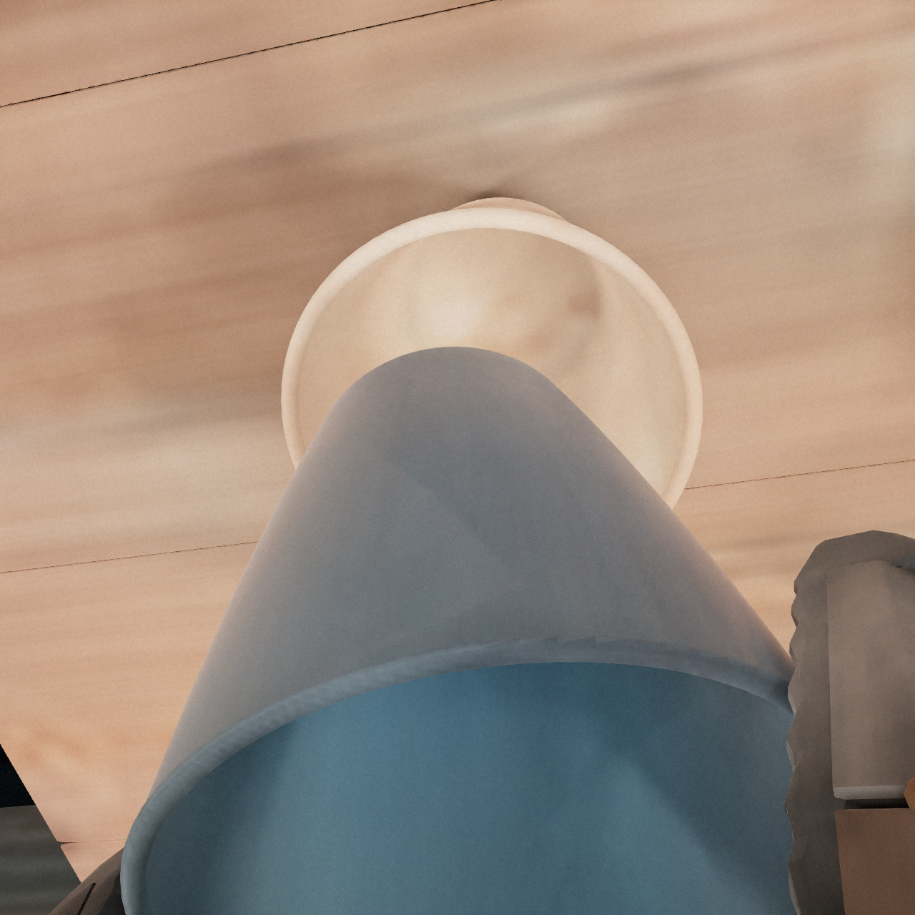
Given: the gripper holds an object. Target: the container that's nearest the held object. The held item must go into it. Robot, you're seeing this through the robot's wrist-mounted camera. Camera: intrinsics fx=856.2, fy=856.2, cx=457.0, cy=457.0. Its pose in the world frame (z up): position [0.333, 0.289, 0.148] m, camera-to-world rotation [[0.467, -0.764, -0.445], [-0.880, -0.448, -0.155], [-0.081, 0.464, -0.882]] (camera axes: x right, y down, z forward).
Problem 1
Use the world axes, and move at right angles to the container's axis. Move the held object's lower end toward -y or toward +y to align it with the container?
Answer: -y
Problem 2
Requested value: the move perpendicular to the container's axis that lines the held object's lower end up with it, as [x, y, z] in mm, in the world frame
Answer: [-0.9, -7.6, 0.0]
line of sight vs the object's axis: 37 degrees
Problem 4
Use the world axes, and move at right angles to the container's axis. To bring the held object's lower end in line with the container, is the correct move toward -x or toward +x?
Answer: -x
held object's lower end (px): (448, 455)
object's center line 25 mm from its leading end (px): (461, 545)
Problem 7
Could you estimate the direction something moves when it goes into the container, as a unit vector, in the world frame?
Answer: [0.00, 0.00, -1.00]
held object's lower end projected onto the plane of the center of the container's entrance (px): (457, 409)
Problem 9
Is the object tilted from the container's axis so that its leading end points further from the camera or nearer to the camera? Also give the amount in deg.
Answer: 7 degrees nearer
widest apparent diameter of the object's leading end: 256 px
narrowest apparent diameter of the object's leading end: 207 px
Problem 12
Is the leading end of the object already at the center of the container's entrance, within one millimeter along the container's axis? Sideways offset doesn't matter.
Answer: no
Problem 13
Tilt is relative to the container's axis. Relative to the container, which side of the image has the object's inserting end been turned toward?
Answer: Left
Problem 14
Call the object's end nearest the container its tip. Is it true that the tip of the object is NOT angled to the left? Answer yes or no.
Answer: no
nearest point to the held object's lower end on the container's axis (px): (482, 477)
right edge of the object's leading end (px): (573, 461)
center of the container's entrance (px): (487, 428)
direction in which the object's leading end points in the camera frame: [-0.09, -0.59, 0.80]
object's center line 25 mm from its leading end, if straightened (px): (434, 527)
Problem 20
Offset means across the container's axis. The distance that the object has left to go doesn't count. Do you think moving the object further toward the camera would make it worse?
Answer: Yes
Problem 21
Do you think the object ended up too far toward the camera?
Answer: Yes
